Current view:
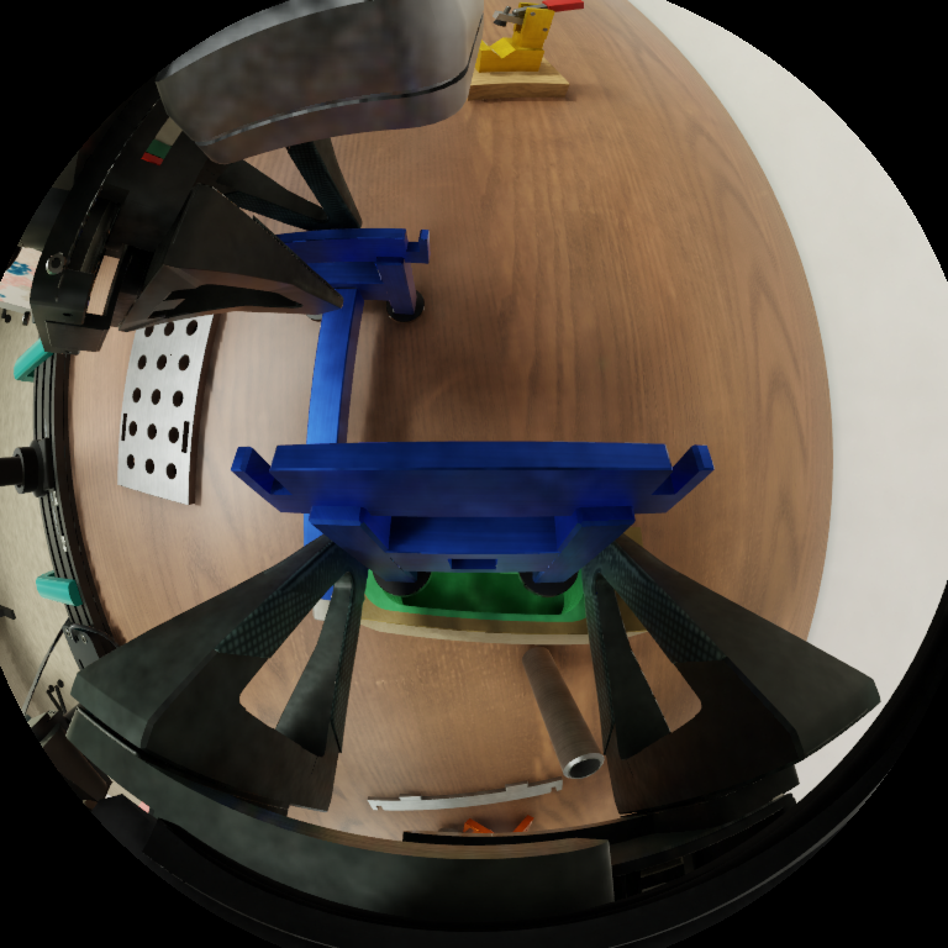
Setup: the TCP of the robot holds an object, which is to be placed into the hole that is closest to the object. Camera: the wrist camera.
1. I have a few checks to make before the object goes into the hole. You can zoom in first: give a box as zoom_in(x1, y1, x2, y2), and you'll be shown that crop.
zoom_in(240, 290, 620, 670)
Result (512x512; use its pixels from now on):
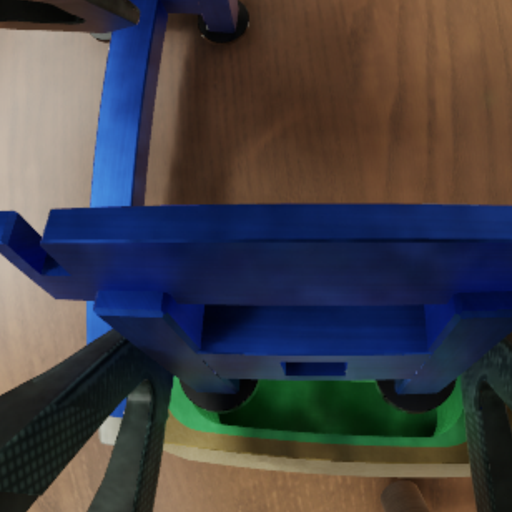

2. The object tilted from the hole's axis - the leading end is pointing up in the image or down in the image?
Up

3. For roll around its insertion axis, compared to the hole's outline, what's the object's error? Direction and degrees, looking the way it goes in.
Counterclockwise 4°

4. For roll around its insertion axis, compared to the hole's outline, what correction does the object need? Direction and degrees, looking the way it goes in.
Clockwise 4°

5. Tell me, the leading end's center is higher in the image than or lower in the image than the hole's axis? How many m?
0.003 m higher

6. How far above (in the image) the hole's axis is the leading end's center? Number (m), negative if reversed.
+0.003
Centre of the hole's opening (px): [326, 388]
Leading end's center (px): [317, 375]
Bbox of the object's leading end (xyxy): [182, 335, 453, 416]
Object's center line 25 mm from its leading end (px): [315, 351]
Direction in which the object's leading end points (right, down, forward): [0.02, 0.46, 0.89]

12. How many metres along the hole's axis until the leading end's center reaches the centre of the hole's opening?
Can't tell exactly from nearly end-on: probably 0.000 to 0.007 m. A look from the side would settle it.
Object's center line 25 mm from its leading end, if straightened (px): [314, 344]
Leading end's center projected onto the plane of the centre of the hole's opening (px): [317, 379]
